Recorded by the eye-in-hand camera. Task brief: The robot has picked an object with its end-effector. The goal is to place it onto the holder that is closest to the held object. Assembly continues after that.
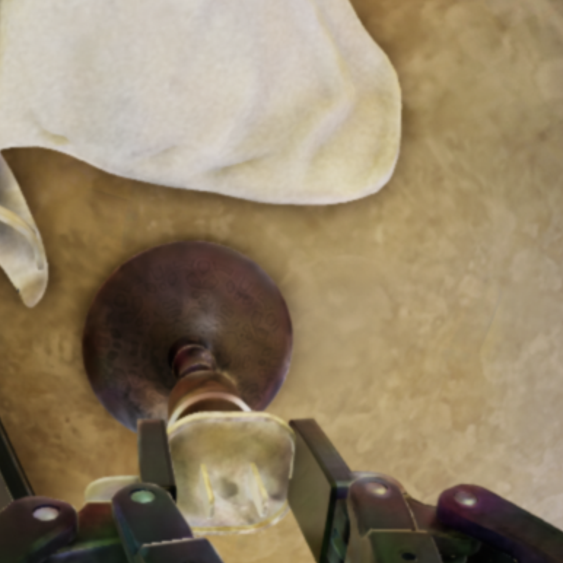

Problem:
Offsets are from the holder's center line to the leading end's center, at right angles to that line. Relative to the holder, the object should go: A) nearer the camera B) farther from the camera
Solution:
B
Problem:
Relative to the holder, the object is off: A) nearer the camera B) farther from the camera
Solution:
A
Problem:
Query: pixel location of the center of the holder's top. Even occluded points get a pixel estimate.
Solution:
(212, 435)
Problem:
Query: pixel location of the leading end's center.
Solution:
(226, 472)
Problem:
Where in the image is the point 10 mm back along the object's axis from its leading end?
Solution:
(232, 491)
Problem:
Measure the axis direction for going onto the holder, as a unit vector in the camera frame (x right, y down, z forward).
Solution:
[-0.02, -0.32, 0.95]
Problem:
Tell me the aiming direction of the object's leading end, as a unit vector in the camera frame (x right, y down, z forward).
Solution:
[-0.04, -0.32, 0.95]
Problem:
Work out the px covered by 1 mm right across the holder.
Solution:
3.1
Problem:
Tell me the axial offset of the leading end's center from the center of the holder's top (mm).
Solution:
42.2
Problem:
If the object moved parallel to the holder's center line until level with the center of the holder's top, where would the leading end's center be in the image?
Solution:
(208, 408)
